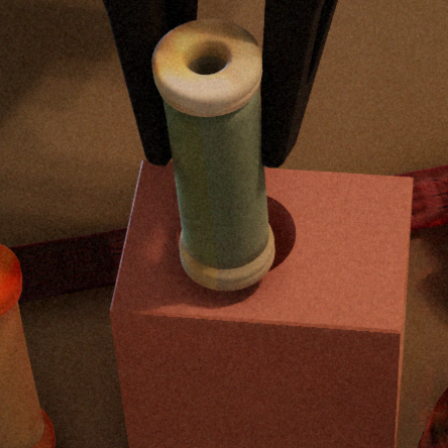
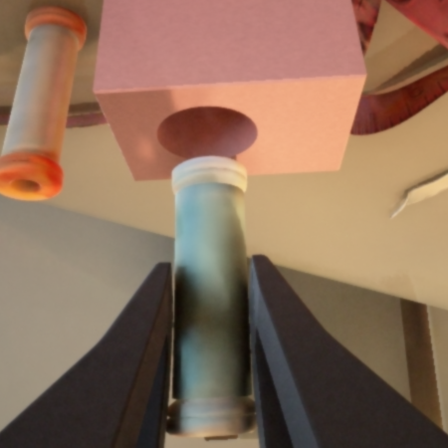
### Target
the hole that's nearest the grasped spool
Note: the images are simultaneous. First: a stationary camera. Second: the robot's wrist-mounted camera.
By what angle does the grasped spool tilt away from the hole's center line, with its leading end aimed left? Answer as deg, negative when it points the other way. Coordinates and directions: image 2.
-0.2

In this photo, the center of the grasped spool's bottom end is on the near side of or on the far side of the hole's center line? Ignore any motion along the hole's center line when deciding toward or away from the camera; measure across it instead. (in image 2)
Far side

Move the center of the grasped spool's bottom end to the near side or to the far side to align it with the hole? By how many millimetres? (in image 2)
Near side, 9 mm

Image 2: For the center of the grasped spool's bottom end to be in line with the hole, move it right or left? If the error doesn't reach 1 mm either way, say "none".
none

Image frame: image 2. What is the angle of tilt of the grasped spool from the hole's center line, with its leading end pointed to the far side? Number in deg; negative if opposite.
-5.0
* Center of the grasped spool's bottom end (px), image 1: (227, 254)
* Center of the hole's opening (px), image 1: (236, 233)
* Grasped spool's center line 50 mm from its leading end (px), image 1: (209, 82)
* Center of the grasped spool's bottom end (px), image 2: (209, 169)
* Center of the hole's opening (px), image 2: (207, 135)
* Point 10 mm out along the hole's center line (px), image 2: (208, 173)
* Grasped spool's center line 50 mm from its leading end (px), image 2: (212, 395)
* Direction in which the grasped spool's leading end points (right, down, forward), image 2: [-0.02, -0.91, 0.41]
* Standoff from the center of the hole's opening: 4 mm
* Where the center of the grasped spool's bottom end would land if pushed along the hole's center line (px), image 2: (208, 154)
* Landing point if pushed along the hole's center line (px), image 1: (228, 268)
